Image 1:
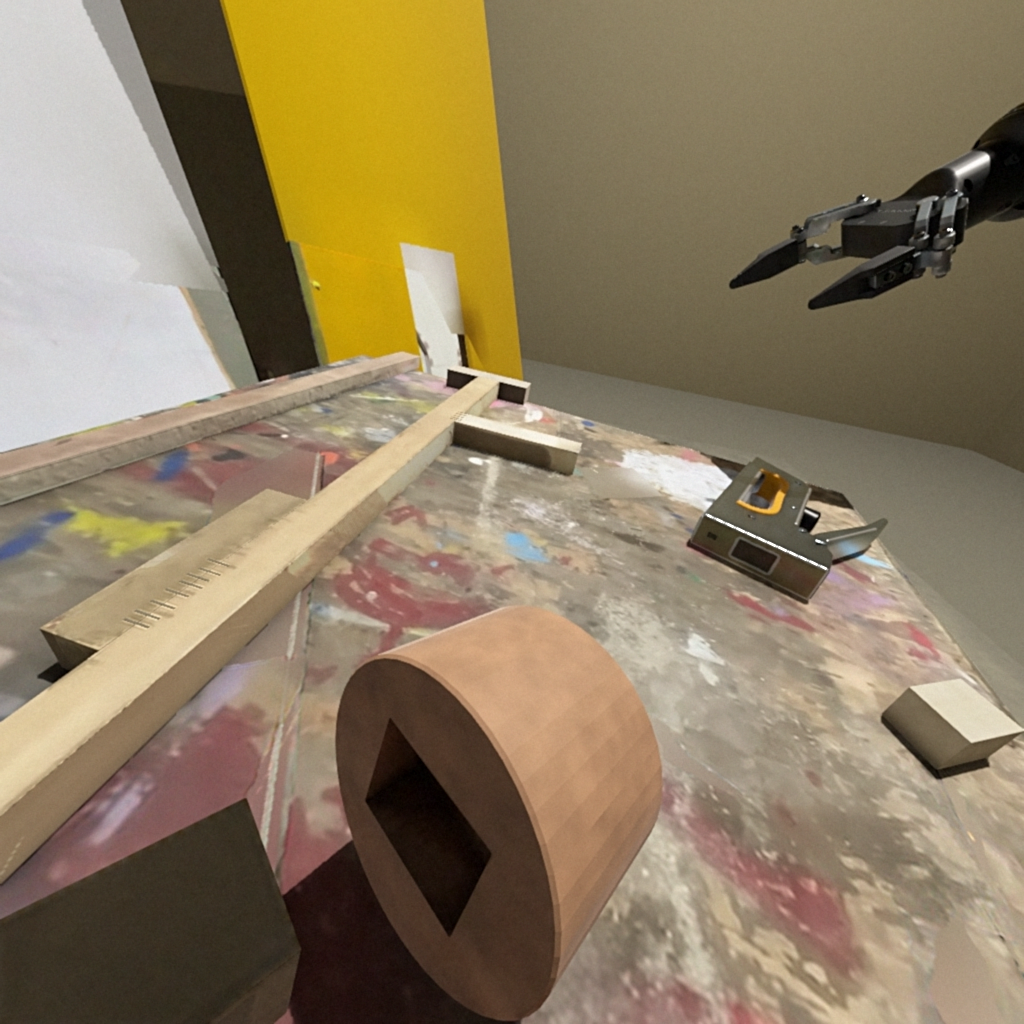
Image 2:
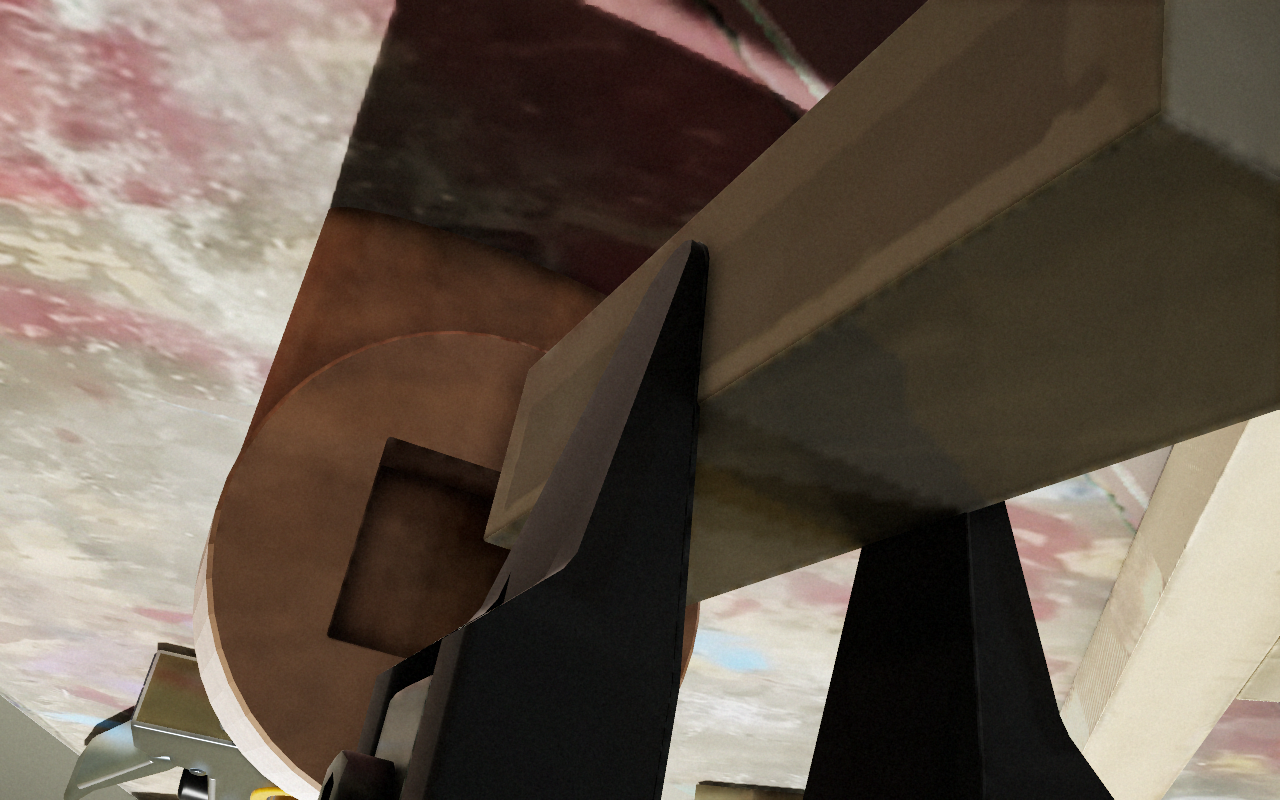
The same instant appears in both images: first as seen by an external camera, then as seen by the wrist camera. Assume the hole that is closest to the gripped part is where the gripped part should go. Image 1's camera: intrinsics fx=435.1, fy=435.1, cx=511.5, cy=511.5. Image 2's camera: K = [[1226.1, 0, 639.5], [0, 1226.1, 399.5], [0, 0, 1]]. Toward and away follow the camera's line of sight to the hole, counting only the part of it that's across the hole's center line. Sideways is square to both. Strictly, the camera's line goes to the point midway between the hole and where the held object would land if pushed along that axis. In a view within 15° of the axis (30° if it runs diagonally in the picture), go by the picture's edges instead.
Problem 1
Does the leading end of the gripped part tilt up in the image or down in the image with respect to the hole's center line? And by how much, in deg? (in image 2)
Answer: Down, 1 deg
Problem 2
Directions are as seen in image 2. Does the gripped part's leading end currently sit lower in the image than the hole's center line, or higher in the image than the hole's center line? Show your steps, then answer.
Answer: Leading end at x=606, y=488, hole at x=473, y=567
Gap along the axis ≈ 20.8 mm
Pushed straight in, it lands at x=545, y=526
Its miss has a component of 46.3 px up in the image
Scale that way ≈ 8.53 px/mm
Offset = 46.3 / 8.53 = 5.4 mm
Final answer: Higher
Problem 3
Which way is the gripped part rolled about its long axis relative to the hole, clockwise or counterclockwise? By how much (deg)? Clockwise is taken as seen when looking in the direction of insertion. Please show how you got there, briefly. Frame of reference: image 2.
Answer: Across its leading end, its midline runs from x=505, y=452 to x=701, y=521
Matched to the hole, that would run from x=505, y=452 to x=701, y=521
So it's rolled about 0°
Final answer: 0 deg
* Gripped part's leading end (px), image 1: x=266, y=899
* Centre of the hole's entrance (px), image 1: x=418, y=823
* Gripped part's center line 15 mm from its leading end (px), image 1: x=134, y=987
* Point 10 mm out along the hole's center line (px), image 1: x=365, y=864
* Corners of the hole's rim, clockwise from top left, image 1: x=389, y=716, x=492, y=853, x=449, y=938, x=364, y=800
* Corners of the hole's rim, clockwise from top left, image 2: x=388, y=435, x=604, y=505, x=559, y=700, x=325, y=636
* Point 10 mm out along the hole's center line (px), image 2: x=496, y=552
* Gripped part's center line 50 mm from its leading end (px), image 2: x=896, y=317
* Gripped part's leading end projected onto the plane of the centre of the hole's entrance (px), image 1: x=387, y=813
